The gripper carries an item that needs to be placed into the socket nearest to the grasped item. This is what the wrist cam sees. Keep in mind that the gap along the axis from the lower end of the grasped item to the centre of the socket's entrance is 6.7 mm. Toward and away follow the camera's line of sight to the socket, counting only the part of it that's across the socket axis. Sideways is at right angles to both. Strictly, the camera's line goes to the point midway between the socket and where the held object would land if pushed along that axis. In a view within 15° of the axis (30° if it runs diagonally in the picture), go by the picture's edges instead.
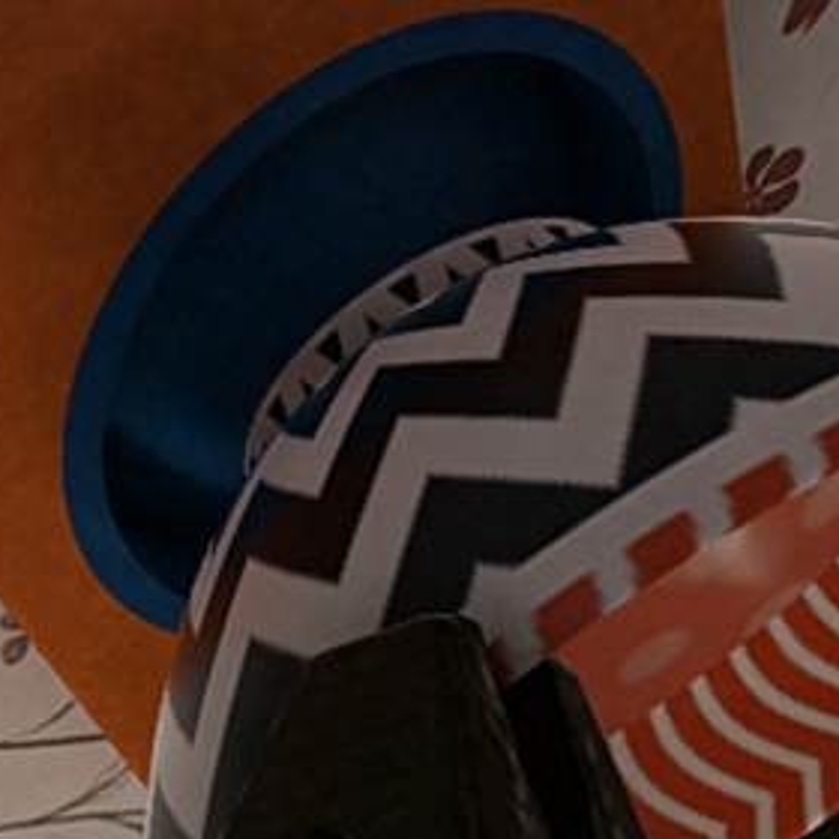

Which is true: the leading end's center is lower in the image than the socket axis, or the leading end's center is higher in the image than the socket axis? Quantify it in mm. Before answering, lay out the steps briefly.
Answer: Leading end at [438, 378], socket at [399, 356]
Gap along the axis ≈ 6.7 mm
Pushed straight in, it lands at [403, 346]
Its miss has a component of 10.4 px toward the top of the picture
Scale that way ≈ 8.85 px/mm
Offset = 10.4 / 8.85 = 1.2 mm
So: 1.2 mm higher
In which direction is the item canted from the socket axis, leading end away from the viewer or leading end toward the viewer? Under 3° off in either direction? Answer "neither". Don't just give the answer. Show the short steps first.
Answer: If it were straight, the item would be seen about 53° from end-on
It's seen about 62° from end-on
Its rear end leans 62 - 53 = 9° away from the viewer, so its leading end points toward the viewer
So: Toward
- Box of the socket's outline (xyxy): [104, 51, 651, 614]
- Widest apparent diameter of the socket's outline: 665 px
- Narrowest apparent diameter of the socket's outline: 420 px
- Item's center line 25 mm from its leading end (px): [560, 552]
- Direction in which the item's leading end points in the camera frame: [-0.49, -0.74, 0.46]
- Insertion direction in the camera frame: [-0.56, -0.57, 0.61]
